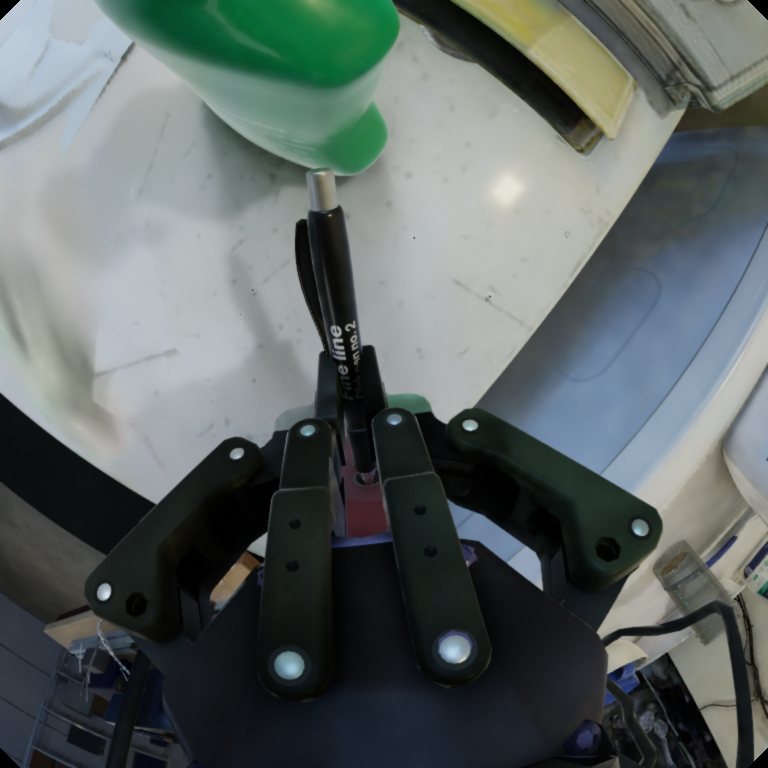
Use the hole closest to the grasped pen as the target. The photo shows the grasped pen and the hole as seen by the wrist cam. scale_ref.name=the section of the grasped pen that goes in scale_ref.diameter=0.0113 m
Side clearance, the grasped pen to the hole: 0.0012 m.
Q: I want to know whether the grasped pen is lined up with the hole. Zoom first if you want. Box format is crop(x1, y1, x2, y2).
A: crop(280, 390, 410, 520)
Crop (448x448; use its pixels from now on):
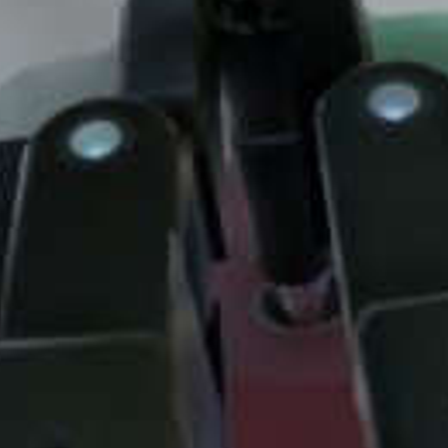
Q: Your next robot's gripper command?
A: Swing the grasped pen's rear end 20 degrees to the far side, pivoting on its leading end. Move the grasped pen 6.1 mm to the far side. Then guide it straight in.
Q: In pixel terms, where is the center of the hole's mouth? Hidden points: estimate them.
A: [305, 299]
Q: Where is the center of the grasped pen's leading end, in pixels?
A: [306, 321]
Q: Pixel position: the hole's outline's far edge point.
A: [301, 272]
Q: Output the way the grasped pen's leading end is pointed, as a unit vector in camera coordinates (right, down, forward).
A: [0.06, 0.71, 0.71]
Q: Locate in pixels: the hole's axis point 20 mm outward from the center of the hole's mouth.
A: [289, 193]
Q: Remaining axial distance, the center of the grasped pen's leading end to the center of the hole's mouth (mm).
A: 0.5 mm
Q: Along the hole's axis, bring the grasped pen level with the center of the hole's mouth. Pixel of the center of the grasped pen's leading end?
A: [307, 324]
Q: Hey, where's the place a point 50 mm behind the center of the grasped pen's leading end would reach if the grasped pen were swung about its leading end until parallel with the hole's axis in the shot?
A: [263, 25]
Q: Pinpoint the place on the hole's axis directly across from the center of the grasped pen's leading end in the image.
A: [304, 296]
